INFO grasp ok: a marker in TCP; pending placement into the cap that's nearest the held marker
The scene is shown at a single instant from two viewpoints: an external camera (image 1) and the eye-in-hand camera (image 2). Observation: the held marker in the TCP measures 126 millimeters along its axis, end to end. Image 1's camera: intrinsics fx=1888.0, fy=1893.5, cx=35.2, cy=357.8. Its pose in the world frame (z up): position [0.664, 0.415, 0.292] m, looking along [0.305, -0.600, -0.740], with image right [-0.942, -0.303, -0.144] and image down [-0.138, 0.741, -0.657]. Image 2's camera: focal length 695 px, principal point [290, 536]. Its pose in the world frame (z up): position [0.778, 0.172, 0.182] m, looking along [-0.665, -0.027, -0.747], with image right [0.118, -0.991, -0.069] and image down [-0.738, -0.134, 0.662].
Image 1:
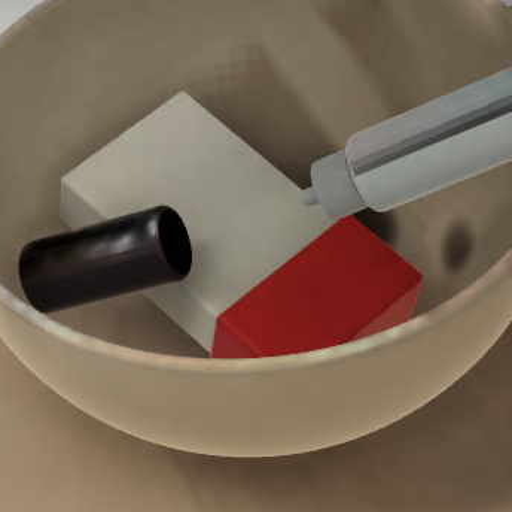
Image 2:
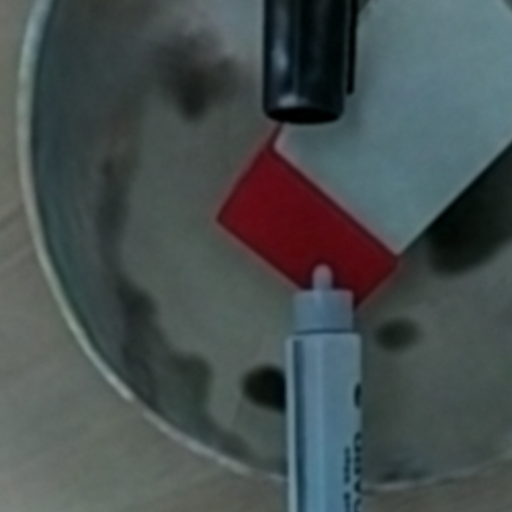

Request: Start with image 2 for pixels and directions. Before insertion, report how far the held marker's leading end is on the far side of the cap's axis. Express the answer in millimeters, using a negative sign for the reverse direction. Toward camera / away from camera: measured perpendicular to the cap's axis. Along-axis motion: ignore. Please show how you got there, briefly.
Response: Image 2: leading end at [322, 265], cap at [303, 116]
Image 1: leading end at [301, 200], cap at [175, 241]
Let g be the gap along the axis, d the offset away from image 2's camera, and s the offset to the right in image 2
s ≈ 4.3 mm
In image 2 it looks 24.6 mm out along the axis: 0.98 g + 0.2 d = 24.6
In image 1 it looks -1.4 mm across the axis (down is positive): 0.78 d - 0.62 s = -1.4
Solving: g = 24.8 mm, d = 1.6 mm
Final answer: 1.6

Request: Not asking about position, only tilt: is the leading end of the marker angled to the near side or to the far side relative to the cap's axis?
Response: Far side
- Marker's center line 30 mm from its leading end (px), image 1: [449, 139]
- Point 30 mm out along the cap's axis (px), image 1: [321, 203]
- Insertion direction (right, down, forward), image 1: [-0.85, 0.20, 0.49]
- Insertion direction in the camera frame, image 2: [0.02, -0.94, -0.33]
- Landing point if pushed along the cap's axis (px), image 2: [327, 119]
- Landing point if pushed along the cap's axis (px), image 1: [183, 232]
